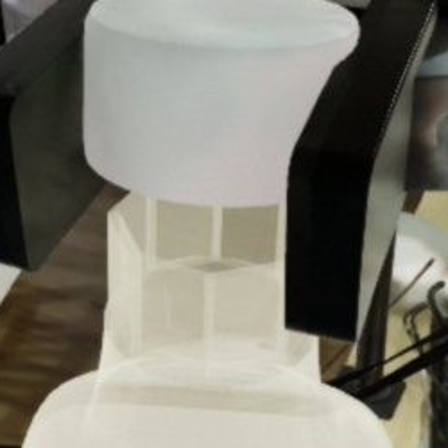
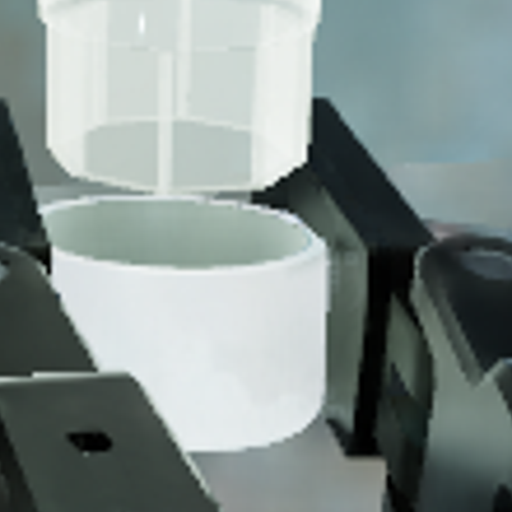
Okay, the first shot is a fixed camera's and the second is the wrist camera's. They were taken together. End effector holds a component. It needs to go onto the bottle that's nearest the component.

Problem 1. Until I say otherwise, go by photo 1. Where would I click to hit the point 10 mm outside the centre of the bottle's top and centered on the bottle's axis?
(217, 142)
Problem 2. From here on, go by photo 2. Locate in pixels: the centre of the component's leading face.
(167, 230)
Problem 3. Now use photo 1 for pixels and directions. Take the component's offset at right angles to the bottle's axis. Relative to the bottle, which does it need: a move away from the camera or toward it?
toward
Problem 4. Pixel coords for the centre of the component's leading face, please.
(216, 153)
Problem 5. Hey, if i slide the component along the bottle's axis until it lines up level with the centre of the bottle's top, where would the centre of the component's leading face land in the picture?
(214, 208)
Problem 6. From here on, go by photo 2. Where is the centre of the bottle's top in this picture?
(173, 152)
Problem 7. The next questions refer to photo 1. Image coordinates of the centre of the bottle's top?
(215, 218)
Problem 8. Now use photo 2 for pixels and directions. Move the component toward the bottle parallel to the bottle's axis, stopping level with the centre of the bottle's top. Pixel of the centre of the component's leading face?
(169, 159)
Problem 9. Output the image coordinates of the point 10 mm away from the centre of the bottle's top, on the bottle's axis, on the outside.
(171, 247)
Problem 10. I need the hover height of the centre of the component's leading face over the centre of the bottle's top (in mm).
7.4 mm
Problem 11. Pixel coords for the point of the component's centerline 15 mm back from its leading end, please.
(164, 378)
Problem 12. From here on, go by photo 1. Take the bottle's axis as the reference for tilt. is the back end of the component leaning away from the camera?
yes
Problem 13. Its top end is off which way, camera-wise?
Away from the camera.
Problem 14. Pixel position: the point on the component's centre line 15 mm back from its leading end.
(223, 26)
